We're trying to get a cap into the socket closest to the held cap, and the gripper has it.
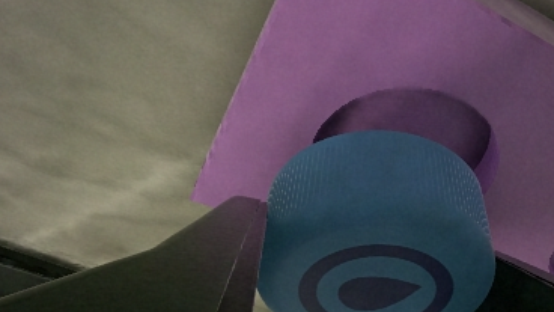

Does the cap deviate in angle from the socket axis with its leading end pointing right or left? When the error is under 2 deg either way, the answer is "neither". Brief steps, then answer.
Leading end at x=376, y=213
10 mm back along its center line: x=376, y=267
If it were straight, that would be at x=377, y=266
The difference has a component of 0.4 px left
At about 7.2 px/mm, that's 0.4 / 7.2 = 0.1 mm
Its tail end leans asin(0.1 / 10) = 1° that way, so its leading end points right
Answer: neither

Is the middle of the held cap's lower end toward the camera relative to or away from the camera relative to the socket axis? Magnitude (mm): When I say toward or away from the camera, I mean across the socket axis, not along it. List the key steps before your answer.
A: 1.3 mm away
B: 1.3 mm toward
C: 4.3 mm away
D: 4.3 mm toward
Leading end at x=376, y=213, socket at x=404, y=167
Gap along the axis ≈ 14.9 mm
Pushed straight in, it lands at x=375, y=151
Its miss has a component of 17.9 px toward the camera
Scale that way ≈ 4.17 px/mm
Offset = 17.9 / 4.17 = 4.3 mm
Answer: D

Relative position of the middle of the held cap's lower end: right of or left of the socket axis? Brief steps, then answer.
Leading end at x=376, y=213, socket at x=404, y=167
Gap along the axis ≈ 14.9 mm
Pushed straight in, it lands at x=375, y=151
Its miss has a component of 28.2 px left
Scale that way ≈ 5.53 px/mm
Offset = 28.2 / 5.53 = 5.1 mm
Answer: Left

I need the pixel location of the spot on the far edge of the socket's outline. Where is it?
x=406, y=230

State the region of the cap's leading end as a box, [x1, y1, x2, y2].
[267, 130, 482, 276]

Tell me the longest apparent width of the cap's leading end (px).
215 px

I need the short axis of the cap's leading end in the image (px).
145 px

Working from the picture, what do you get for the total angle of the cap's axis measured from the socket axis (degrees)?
1 deg
